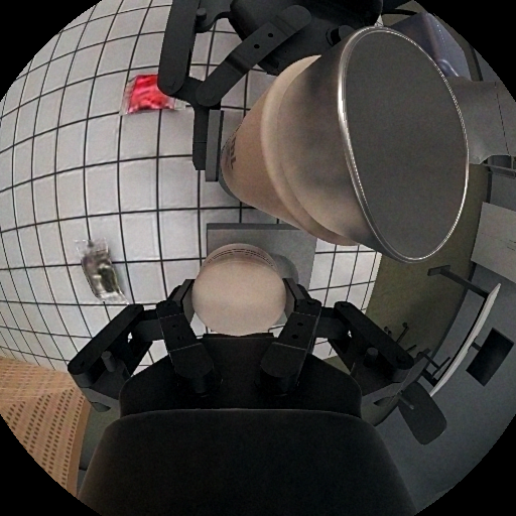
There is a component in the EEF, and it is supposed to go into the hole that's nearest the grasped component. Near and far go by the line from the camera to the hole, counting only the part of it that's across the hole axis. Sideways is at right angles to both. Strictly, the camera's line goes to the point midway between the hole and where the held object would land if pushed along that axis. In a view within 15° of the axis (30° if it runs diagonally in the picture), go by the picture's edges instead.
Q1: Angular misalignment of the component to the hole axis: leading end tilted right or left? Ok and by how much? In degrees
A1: 10° right
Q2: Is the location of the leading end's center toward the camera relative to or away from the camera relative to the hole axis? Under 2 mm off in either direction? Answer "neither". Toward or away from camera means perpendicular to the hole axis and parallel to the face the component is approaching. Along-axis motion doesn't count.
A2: toward
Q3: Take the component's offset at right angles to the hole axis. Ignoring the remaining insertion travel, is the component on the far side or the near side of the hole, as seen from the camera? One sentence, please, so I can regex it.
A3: It is on the near side.
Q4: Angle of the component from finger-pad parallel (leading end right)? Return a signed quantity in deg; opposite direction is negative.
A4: 0
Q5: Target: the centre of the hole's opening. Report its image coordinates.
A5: [266, 287]
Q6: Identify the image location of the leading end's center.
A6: [239, 282]
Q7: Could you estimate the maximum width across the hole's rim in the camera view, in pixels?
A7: 70
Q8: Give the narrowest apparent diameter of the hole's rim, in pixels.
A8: 58
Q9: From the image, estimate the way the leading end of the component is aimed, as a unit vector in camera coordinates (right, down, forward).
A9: [-0.08, -0.36, 0.93]
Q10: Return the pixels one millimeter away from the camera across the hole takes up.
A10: 0.9
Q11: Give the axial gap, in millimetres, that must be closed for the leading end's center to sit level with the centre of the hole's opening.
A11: 18 mm
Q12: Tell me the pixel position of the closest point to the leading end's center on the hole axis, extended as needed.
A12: [273, 296]
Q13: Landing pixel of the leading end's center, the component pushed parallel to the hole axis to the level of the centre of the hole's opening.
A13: [235, 273]
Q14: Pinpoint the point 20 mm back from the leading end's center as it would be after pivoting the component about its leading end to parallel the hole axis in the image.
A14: [244, 295]
